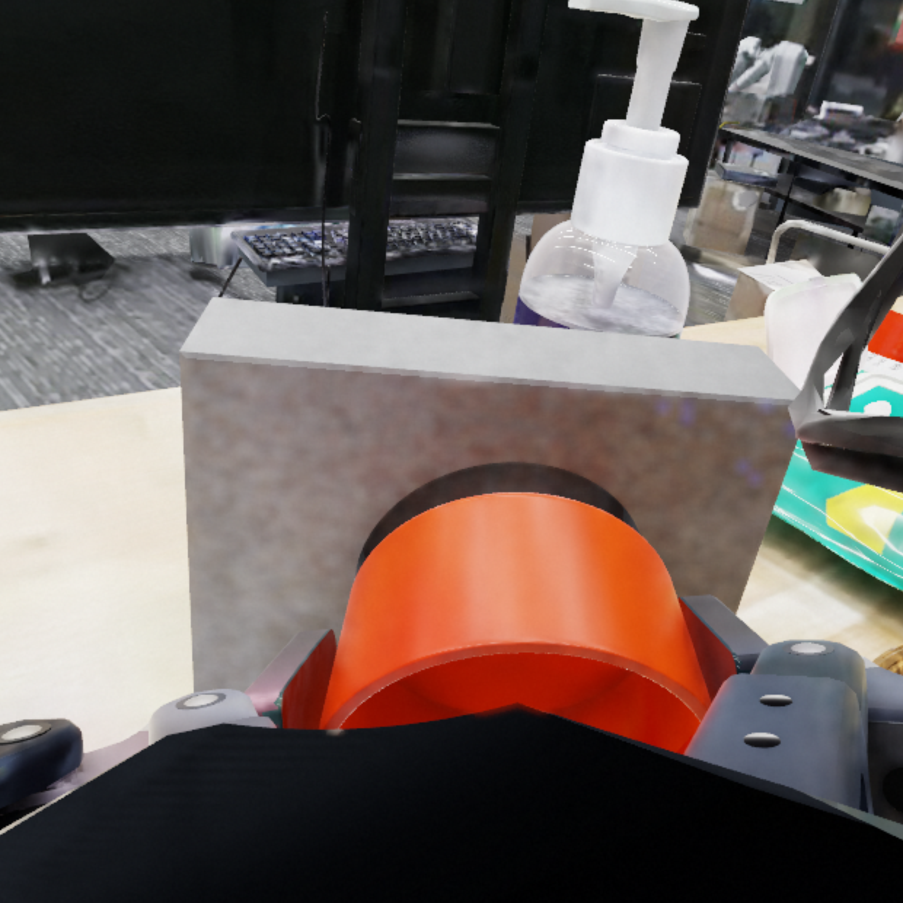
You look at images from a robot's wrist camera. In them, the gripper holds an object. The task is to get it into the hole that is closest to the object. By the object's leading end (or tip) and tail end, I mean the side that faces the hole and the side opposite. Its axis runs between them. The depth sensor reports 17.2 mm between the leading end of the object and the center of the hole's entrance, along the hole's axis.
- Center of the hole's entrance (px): (502, 585)
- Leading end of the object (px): (511, 609)
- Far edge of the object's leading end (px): (528, 707)
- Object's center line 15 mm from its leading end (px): (514, 677)
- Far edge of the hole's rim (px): (519, 687)
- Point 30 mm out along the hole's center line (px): (520, 700)
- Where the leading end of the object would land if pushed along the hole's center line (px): (501, 550)
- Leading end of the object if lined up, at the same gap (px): (512, 646)
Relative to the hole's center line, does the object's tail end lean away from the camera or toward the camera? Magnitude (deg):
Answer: Away, 4.4°
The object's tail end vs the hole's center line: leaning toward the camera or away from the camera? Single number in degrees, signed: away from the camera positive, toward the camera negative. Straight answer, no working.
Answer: +4.4
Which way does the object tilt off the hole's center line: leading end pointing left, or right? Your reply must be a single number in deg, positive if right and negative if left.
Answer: +5.4
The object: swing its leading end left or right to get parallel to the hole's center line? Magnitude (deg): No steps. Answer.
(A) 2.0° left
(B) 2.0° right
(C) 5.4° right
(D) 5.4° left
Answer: D
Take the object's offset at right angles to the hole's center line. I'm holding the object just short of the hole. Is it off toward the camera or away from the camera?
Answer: It's off toward the camera.
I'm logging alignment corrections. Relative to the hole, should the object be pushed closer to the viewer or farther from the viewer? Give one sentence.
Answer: It should be pushed farther from the viewer.
